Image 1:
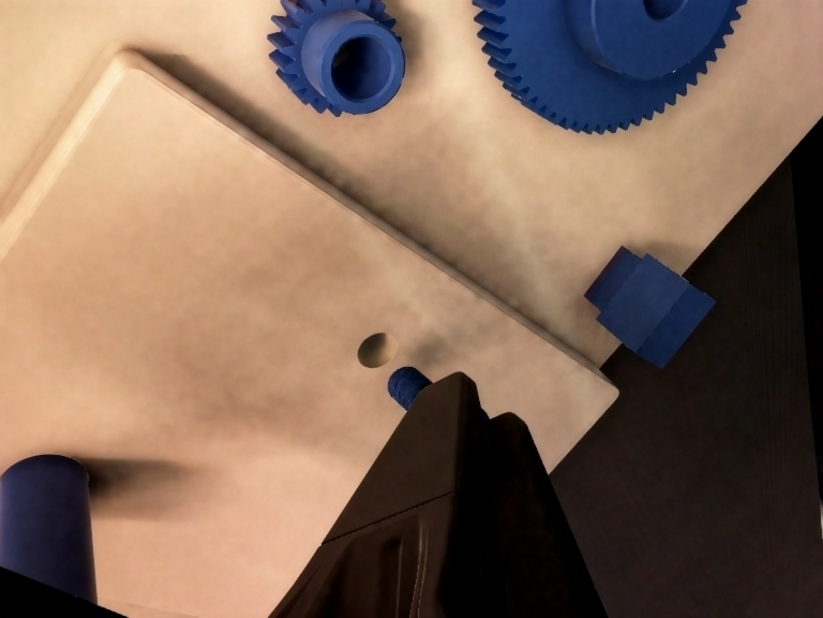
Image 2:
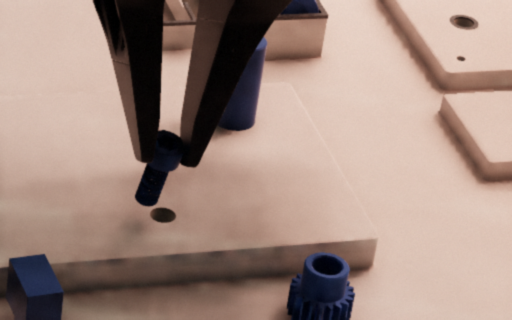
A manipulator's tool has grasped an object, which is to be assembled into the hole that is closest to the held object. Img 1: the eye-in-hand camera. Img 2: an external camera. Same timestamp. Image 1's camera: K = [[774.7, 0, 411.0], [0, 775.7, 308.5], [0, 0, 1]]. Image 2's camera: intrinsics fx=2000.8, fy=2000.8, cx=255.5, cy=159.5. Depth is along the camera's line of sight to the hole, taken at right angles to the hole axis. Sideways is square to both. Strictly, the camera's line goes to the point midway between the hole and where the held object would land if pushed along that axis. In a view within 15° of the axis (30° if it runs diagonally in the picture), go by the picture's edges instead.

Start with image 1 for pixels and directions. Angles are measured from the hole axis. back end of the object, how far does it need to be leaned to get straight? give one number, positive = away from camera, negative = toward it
+11°
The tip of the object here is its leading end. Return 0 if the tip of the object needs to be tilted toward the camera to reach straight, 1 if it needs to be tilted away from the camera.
0
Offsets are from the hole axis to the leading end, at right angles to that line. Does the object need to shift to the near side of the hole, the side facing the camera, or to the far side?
near
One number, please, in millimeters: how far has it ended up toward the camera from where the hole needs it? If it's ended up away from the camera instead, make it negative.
-6.5 mm
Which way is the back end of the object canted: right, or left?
It's canted right.
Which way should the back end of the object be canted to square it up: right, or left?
It should be canted left.
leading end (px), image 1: (403, 382)
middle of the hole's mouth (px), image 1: (377, 351)
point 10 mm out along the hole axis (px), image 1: (394, 376)
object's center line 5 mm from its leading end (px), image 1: (413, 391)
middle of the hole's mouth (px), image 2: (162, 214)
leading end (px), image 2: (145, 199)
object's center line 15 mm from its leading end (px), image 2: (157, 169)
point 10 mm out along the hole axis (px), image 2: (165, 191)
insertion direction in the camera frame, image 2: [-0.13, 0.83, 0.55]
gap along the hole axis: 6.2 mm
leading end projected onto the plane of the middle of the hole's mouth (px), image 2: (144, 213)
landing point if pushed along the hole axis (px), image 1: (393, 367)
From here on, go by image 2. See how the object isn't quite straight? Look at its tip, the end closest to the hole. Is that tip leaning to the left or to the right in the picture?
Left
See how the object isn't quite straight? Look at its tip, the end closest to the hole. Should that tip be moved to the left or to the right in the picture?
Right
